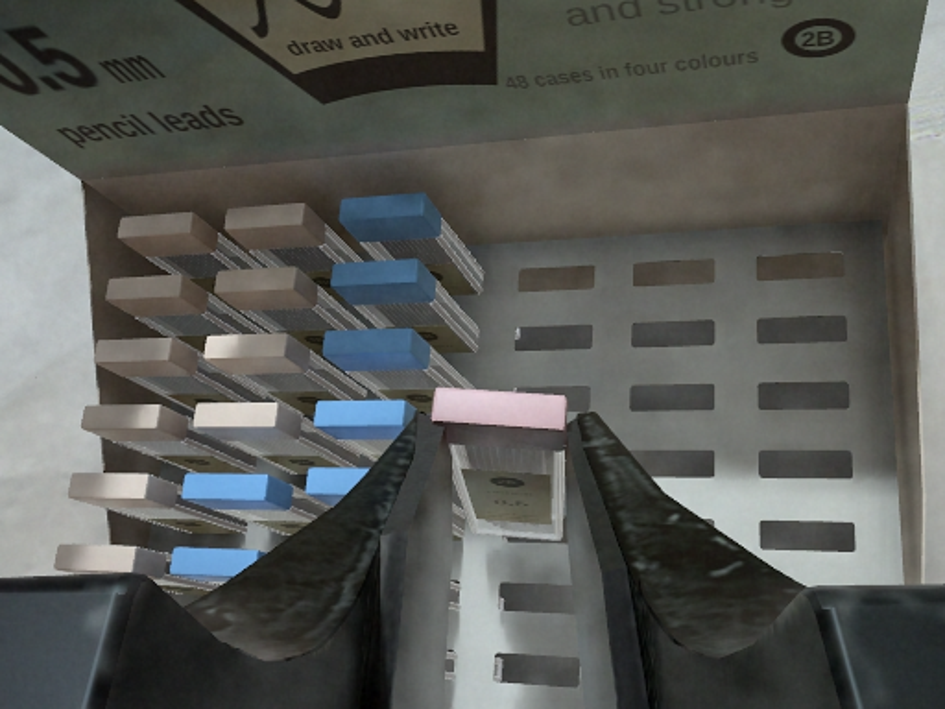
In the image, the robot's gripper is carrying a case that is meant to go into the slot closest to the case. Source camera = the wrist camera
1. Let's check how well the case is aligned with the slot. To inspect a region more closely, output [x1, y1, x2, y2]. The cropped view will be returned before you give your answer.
[310, 350, 630, 670]
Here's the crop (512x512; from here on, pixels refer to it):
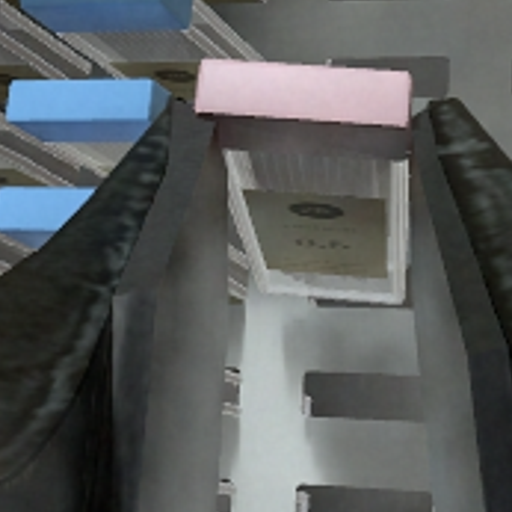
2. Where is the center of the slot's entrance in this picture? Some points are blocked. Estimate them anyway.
(374, 286)
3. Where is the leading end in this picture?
(332, 278)
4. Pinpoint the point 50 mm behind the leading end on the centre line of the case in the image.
(315, 168)
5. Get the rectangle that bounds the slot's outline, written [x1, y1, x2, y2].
[307, 261, 442, 310]
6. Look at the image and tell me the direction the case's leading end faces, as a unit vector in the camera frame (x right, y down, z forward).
[0.07, 0.37, 0.93]
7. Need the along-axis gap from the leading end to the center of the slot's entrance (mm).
9 mm
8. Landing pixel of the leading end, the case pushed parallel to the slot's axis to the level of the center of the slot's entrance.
(351, 290)
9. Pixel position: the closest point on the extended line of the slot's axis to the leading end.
(356, 273)
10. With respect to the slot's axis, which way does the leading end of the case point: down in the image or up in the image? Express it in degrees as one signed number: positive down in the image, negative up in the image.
2
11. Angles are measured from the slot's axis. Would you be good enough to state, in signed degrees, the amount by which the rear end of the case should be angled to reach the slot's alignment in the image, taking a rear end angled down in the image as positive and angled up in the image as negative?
+2°
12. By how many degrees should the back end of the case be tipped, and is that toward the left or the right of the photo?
13°, toward the left.
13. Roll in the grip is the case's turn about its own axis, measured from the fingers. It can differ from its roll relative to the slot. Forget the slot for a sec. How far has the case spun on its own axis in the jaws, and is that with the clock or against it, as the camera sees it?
6 degrees with the clock
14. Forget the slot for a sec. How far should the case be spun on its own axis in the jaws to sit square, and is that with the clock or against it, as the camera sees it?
6 degrees against the clock
